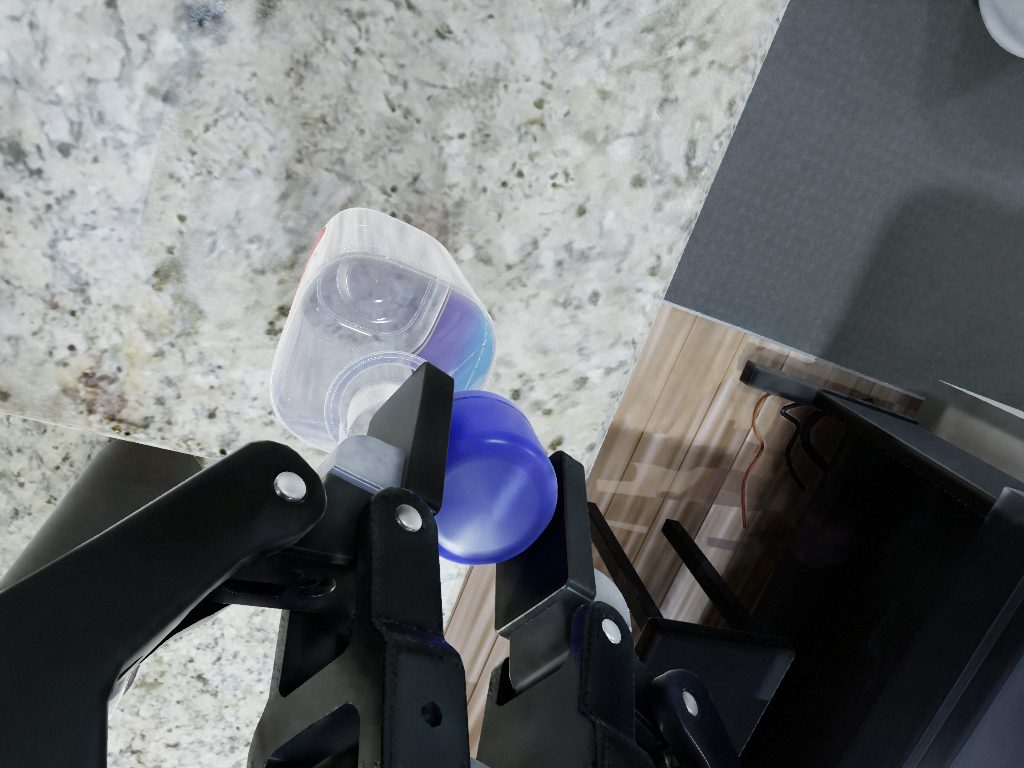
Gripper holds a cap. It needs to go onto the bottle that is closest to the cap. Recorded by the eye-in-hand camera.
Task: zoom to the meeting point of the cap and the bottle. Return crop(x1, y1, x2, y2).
crop(270, 230, 630, 590)
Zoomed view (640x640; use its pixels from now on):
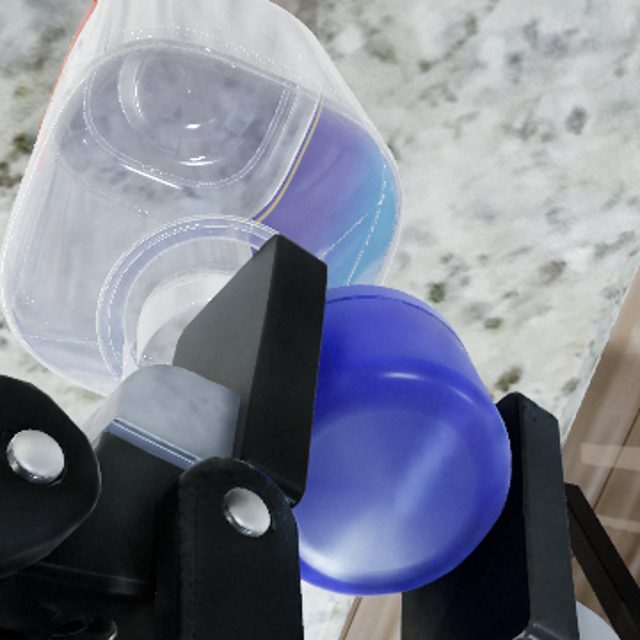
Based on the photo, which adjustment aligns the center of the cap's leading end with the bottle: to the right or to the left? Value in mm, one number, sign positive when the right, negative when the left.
-16.1
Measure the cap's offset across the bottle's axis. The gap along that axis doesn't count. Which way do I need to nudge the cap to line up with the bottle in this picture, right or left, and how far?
Left, 16.1 mm
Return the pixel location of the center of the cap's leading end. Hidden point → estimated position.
[352, 396]
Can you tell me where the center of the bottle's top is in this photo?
[220, 379]
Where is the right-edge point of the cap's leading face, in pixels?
[469, 369]
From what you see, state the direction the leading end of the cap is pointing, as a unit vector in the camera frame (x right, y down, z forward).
[-0.21, -0.35, 0.91]
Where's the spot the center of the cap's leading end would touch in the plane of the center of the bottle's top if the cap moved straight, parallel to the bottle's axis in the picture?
[341, 361]
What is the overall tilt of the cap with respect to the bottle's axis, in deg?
1 deg
